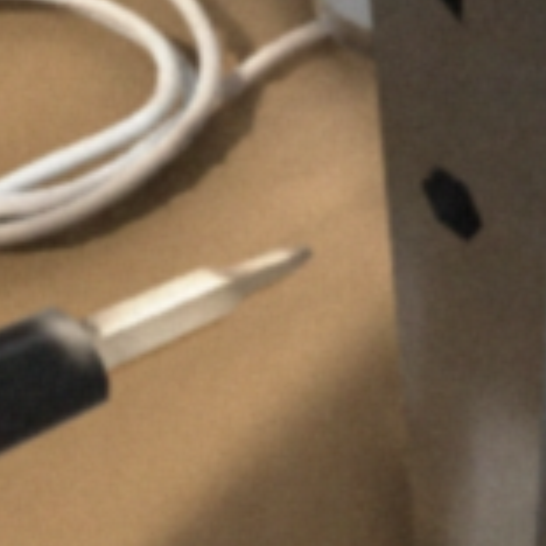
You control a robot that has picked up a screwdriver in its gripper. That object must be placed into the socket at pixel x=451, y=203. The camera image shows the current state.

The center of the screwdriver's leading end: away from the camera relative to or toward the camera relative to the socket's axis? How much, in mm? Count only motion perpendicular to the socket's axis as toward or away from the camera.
6.8 mm away
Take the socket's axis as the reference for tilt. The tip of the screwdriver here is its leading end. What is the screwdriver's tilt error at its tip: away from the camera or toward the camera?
The tip is off by 9° away from the camera.
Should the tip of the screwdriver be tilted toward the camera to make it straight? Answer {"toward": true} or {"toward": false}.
{"toward": true}
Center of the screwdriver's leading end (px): (308, 251)
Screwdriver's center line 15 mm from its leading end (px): (125, 334)
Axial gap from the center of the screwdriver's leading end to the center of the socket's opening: 8.6 mm
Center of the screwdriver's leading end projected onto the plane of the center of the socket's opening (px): (395, 196)
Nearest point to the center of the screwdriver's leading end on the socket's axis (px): (363, 262)
